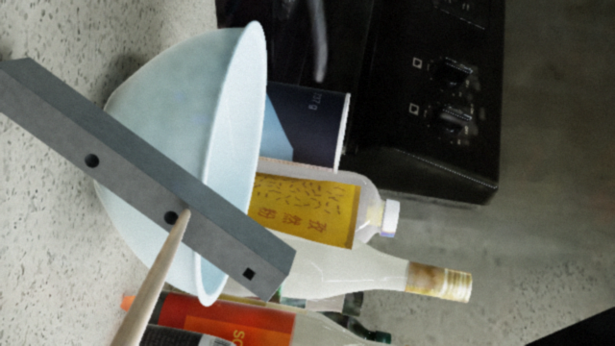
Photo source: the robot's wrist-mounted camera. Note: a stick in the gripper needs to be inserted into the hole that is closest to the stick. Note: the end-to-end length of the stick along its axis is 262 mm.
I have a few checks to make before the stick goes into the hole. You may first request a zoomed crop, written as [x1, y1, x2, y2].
[140, 160, 240, 260]
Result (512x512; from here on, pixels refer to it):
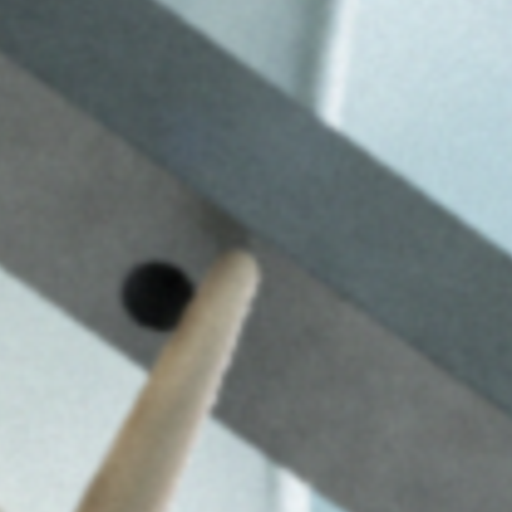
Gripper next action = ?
Tilt the stick's rear end 8.0° to the left, pivoting on its leading end. Move the stick 7.3 mm to the left and 3.5 mm toward the bottom of the picture. Then slide it straight in.
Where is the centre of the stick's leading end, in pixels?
(238,265)
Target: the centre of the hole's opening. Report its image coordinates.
(158,296)
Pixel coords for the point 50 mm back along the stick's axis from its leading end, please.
(137,482)
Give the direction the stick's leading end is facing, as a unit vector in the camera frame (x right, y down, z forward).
[-0.04, -0.24, 0.97]
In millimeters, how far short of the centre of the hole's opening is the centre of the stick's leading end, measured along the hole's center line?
2.0 mm
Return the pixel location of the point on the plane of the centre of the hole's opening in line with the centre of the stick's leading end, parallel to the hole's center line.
(245,257)
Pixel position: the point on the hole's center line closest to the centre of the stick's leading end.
(151,303)
